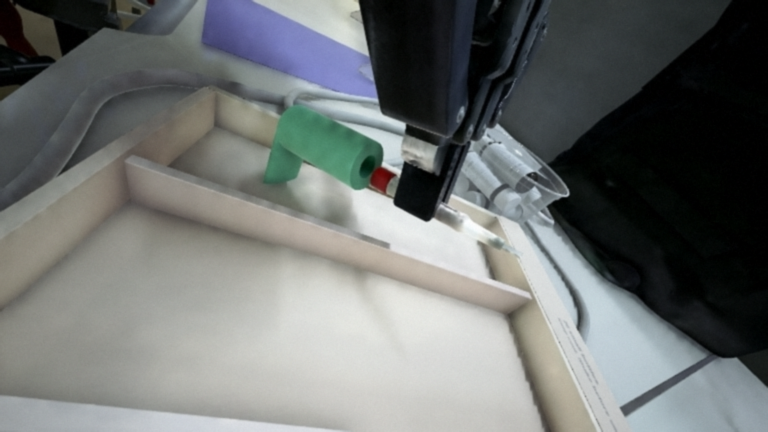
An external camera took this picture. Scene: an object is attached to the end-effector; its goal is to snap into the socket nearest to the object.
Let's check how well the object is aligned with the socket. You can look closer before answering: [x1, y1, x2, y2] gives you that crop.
[330, 120, 430, 220]
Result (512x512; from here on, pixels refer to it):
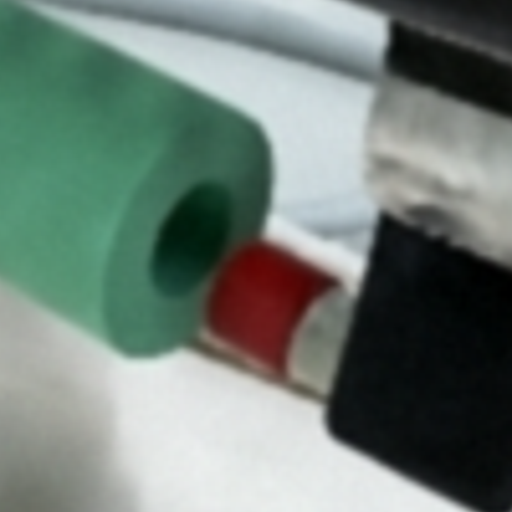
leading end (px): (229, 284)
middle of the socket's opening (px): (192, 240)
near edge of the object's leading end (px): (205, 272)
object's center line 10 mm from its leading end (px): (304, 326)
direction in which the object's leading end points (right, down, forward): [-0.79, -0.48, 0.37]
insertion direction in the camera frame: [-0.79, -0.48, 0.38]
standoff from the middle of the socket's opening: 2 mm
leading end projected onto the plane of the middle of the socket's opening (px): (211, 275)
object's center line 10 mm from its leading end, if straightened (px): (303, 326)
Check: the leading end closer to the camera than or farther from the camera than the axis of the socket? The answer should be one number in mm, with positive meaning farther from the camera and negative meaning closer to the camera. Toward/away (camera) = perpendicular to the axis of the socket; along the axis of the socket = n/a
7
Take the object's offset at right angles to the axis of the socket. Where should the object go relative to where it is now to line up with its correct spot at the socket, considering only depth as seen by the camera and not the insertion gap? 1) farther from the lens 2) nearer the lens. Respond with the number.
2
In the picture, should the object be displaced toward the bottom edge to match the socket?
No
